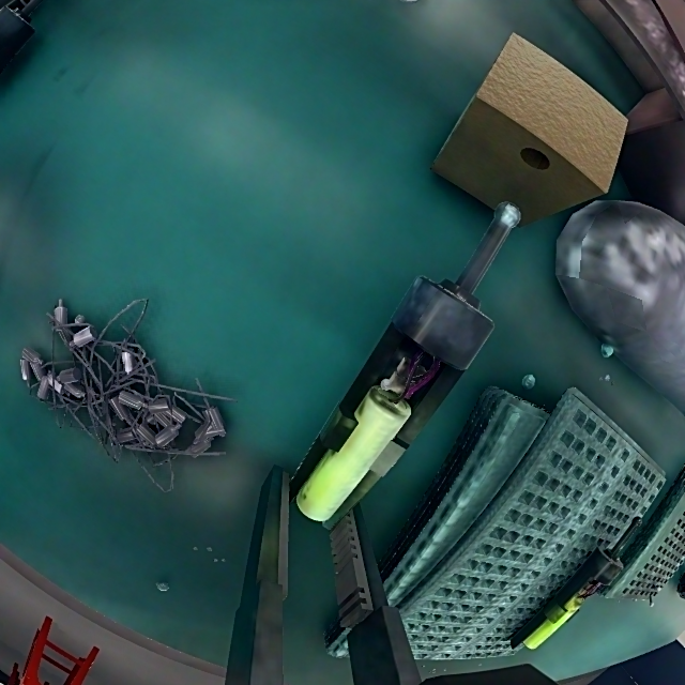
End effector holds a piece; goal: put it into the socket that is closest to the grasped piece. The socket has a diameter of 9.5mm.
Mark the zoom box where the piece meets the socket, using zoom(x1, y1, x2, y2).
zoom(430, 130, 590, 290)
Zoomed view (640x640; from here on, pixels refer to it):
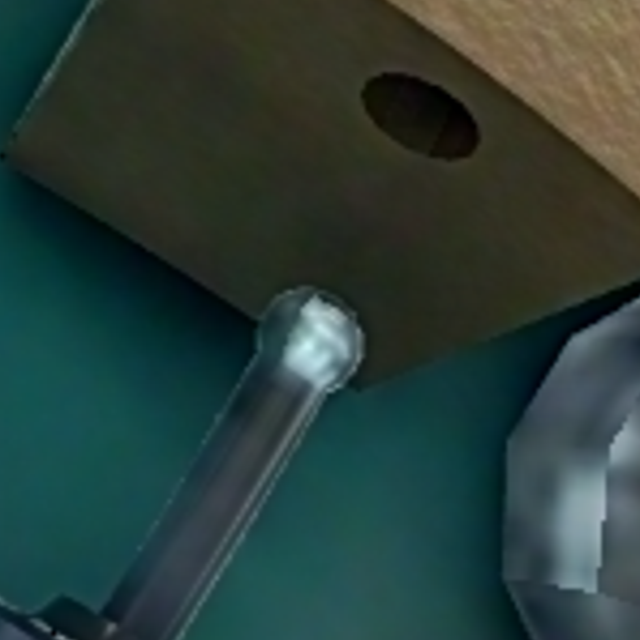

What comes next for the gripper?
Tilt the piece's tail end 3° right and 8° closer to the camera, pivoting on its leading end. Shift the piece 4.8 mm closer to the camera. Then guide it straight in.

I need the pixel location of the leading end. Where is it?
(333, 299)

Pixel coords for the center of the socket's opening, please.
(420, 117)

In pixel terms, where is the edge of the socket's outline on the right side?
(478, 148)

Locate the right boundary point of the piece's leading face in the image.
(371, 323)

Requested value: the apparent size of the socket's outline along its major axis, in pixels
129

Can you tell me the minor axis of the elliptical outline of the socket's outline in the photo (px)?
69

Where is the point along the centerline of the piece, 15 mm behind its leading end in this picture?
(234, 468)

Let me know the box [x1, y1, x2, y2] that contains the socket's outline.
[361, 73, 480, 160]

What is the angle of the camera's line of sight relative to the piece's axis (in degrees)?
72

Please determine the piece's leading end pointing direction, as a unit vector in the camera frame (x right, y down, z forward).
[0.50, -0.83, -0.26]

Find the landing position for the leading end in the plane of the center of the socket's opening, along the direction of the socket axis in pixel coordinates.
(405, 147)

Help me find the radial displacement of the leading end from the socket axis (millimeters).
4.8
